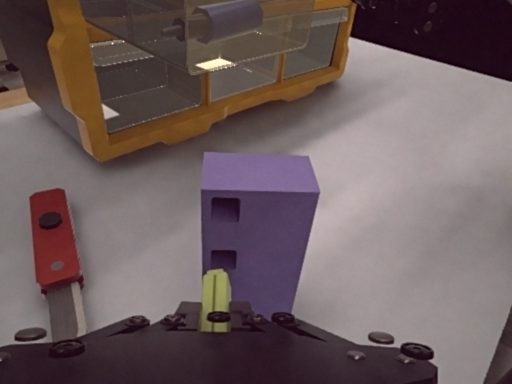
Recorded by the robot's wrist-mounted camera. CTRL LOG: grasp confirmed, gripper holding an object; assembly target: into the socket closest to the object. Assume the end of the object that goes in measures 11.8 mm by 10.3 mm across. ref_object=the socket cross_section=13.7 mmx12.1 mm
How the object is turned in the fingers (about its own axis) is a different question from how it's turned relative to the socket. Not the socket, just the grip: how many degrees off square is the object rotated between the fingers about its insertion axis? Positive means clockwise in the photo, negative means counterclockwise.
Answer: -12.5°
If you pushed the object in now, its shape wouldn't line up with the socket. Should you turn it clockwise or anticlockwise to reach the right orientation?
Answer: Turn it clockwise.
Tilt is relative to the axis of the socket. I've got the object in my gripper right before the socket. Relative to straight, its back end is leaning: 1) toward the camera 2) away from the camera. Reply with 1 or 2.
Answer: 1
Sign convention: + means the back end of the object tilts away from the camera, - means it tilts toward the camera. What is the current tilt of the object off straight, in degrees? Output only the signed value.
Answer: -3.2
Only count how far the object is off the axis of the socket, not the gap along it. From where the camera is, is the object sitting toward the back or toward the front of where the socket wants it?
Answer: front
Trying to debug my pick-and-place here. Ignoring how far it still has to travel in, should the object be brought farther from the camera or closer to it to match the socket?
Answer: Farther
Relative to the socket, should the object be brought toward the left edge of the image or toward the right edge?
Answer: It should be brought toward the right edge.
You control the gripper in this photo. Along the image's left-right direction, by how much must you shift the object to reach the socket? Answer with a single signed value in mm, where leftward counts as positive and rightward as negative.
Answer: -2.8 mm
